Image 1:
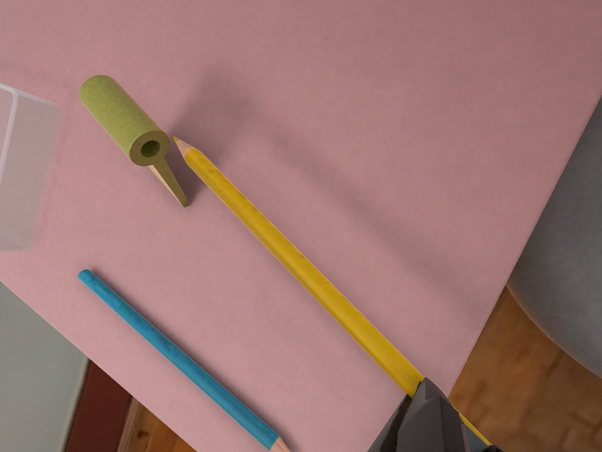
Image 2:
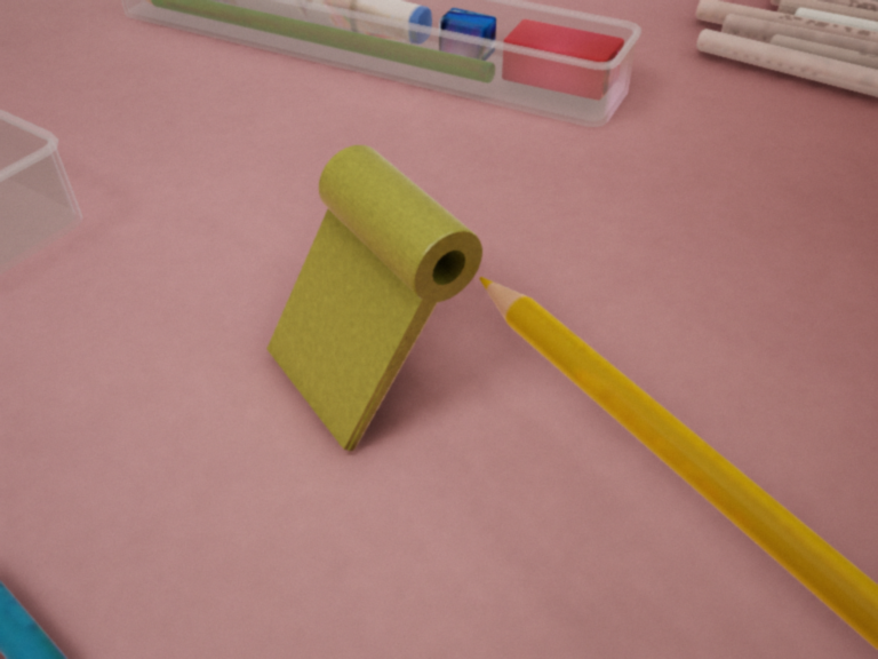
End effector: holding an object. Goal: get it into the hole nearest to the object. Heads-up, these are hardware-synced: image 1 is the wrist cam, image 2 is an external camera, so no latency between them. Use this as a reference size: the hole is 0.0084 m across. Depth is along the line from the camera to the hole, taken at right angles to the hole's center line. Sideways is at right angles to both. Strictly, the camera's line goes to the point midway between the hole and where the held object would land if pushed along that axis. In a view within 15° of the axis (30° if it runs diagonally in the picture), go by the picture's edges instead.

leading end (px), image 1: [173, 137]
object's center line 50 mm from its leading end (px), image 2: [648, 421]
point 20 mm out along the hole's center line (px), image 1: [178, 180]
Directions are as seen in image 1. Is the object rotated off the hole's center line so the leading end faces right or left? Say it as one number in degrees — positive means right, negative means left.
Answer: 0
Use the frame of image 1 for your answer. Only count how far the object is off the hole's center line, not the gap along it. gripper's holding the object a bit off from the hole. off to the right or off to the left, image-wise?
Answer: to the right
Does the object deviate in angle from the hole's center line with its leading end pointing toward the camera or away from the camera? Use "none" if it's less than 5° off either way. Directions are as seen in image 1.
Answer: none
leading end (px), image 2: [480, 278]
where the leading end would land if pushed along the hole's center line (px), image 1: [173, 136]
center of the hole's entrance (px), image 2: [449, 267]
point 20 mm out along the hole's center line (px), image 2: [508, 321]
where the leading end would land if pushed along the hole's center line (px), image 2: [479, 277]
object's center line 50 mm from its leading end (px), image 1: [250, 215]
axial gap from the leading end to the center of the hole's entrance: 0.3 mm
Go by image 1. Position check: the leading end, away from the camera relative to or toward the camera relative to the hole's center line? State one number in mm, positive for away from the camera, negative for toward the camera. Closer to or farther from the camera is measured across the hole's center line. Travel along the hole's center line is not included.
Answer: 2.6
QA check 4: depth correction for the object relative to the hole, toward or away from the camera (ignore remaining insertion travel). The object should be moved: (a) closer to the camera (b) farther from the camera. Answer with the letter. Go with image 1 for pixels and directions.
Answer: a
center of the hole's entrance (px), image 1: [150, 149]
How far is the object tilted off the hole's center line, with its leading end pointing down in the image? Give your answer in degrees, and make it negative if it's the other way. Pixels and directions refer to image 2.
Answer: 1
